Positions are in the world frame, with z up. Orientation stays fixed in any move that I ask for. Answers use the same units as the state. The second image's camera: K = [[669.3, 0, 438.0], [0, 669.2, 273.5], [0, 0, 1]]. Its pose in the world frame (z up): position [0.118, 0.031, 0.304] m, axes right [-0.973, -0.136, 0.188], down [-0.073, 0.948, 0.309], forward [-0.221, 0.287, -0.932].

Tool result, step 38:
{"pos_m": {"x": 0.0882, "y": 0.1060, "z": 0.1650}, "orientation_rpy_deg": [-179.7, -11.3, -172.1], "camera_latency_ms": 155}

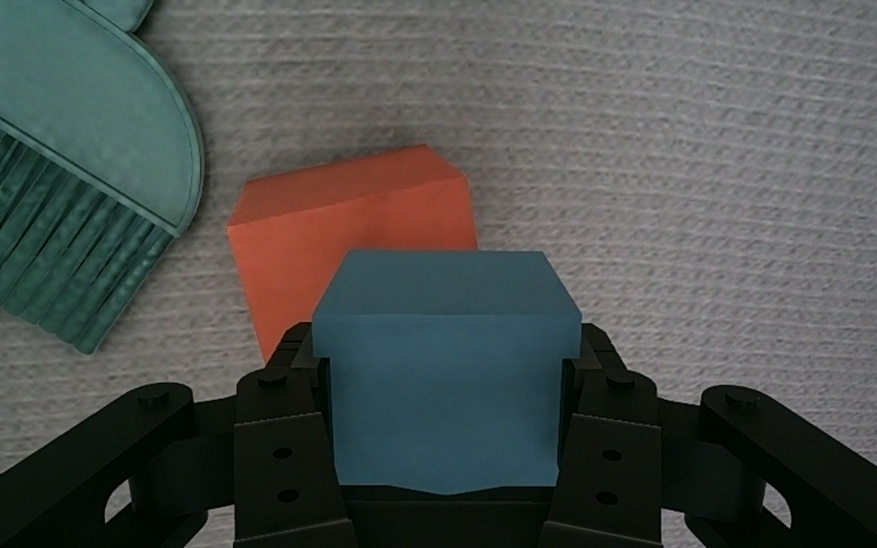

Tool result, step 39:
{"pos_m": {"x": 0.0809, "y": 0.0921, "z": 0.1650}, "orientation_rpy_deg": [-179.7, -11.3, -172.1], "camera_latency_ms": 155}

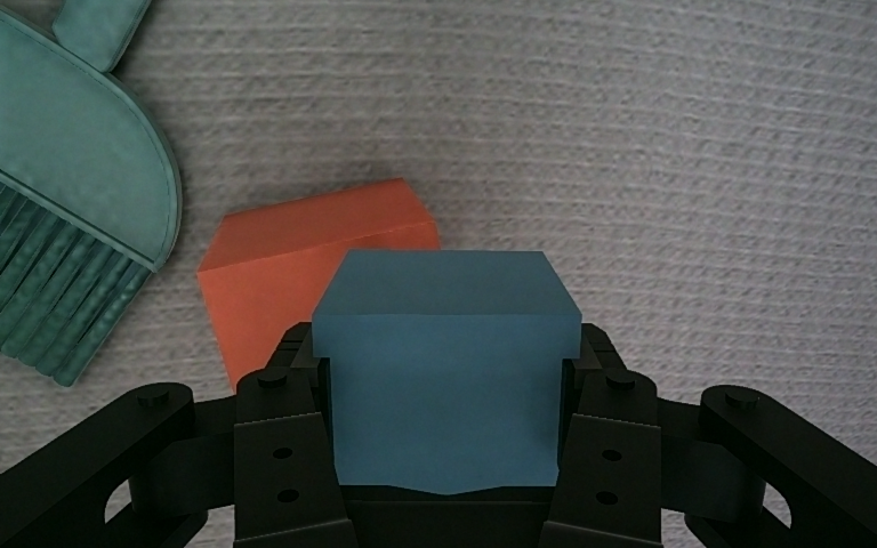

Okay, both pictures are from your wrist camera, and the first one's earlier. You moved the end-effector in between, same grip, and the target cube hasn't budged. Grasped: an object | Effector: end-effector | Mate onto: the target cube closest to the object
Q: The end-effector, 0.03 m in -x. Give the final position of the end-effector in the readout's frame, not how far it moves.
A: {"x": 0.0509, "y": 0.0921, "z": 0.1650}
